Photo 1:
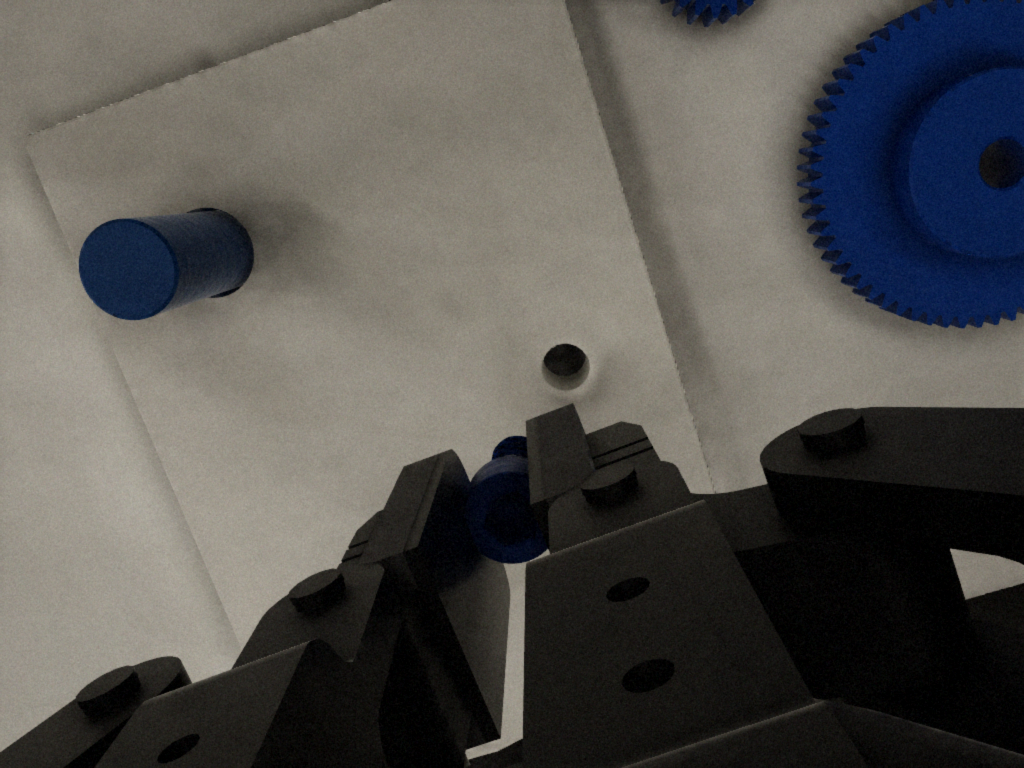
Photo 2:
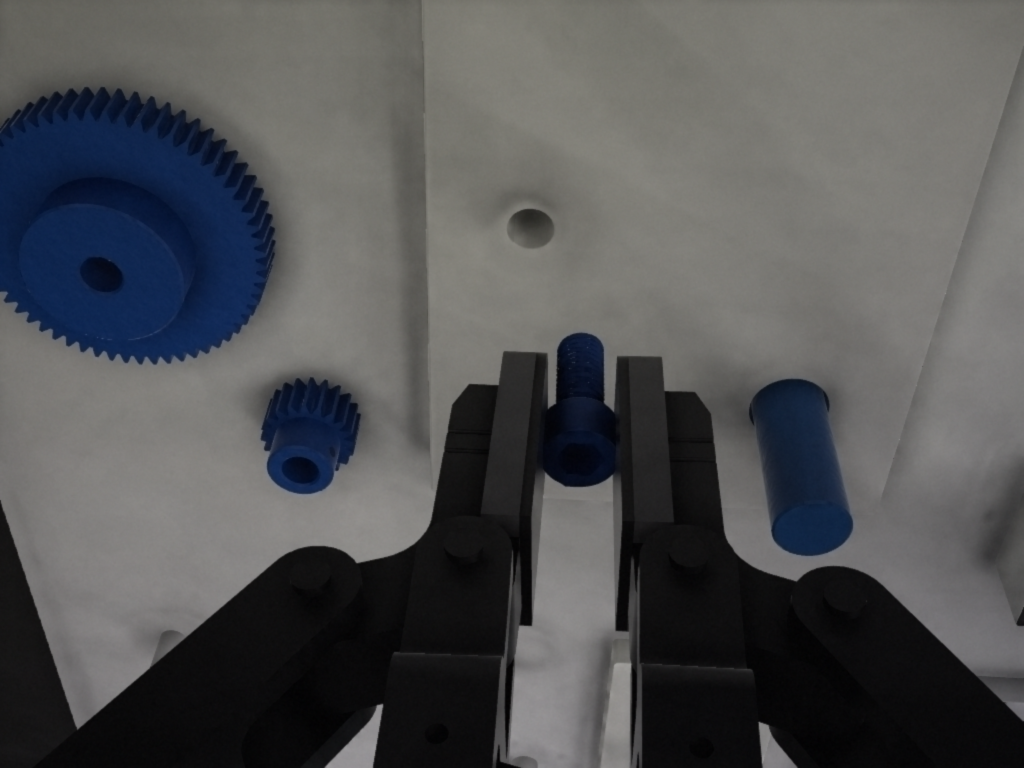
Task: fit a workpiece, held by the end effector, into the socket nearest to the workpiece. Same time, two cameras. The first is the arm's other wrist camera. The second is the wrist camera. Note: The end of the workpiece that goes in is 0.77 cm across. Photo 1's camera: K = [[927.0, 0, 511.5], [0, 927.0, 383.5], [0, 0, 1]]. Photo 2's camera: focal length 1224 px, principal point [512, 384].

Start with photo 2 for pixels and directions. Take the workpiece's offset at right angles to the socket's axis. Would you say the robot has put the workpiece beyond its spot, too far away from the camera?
No

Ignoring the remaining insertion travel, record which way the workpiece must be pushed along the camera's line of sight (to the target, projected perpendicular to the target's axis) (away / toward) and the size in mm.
Away, 2.9 mm

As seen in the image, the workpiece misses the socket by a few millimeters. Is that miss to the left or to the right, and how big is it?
To the right, 9.8 mm
